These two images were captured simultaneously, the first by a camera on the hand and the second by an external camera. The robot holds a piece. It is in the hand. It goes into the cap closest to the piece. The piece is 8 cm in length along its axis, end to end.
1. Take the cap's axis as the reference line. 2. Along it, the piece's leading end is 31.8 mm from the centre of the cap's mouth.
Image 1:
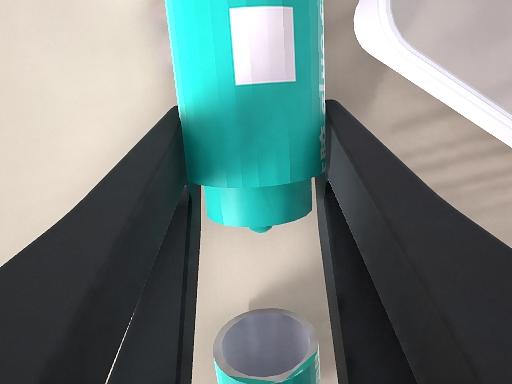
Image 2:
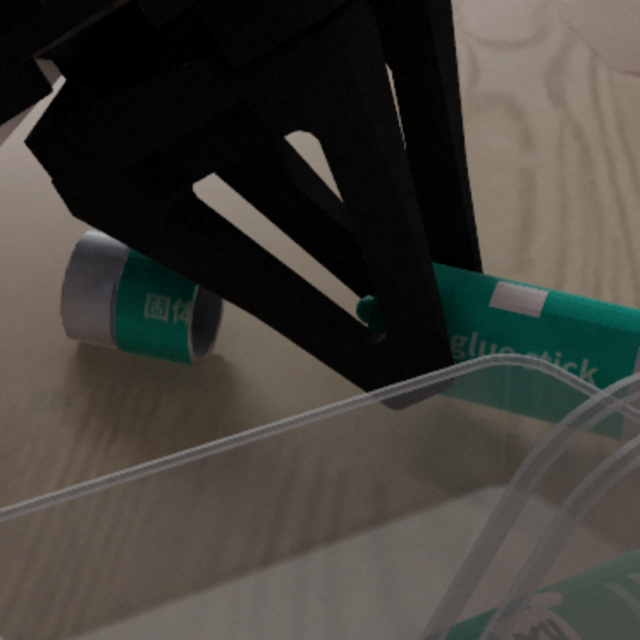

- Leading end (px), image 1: [261, 232]
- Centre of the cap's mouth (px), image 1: [265, 341]
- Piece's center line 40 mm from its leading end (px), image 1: [244, 0]
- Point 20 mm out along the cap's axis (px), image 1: [257, 267]
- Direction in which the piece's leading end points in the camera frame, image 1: [0.07, 0.96, 0.27]
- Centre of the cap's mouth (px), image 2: [207, 308]
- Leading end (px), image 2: [356, 307]
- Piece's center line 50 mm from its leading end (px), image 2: [609, 366]
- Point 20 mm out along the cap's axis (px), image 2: [300, 325]
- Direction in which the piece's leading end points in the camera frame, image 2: [-0.91, -0.19, 0.36]
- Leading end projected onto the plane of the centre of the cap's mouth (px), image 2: [206, 280]
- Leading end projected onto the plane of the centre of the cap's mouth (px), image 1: [274, 364]
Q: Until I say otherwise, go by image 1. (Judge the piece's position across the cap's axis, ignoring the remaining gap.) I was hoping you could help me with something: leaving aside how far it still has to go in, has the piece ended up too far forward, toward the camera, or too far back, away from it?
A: forward
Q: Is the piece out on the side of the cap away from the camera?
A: No
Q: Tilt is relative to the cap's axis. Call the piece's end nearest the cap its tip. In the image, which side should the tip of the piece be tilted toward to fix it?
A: Right
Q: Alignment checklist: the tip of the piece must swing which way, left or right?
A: right
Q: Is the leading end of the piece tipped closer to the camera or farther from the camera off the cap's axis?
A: Closer
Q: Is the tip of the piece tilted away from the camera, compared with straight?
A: No
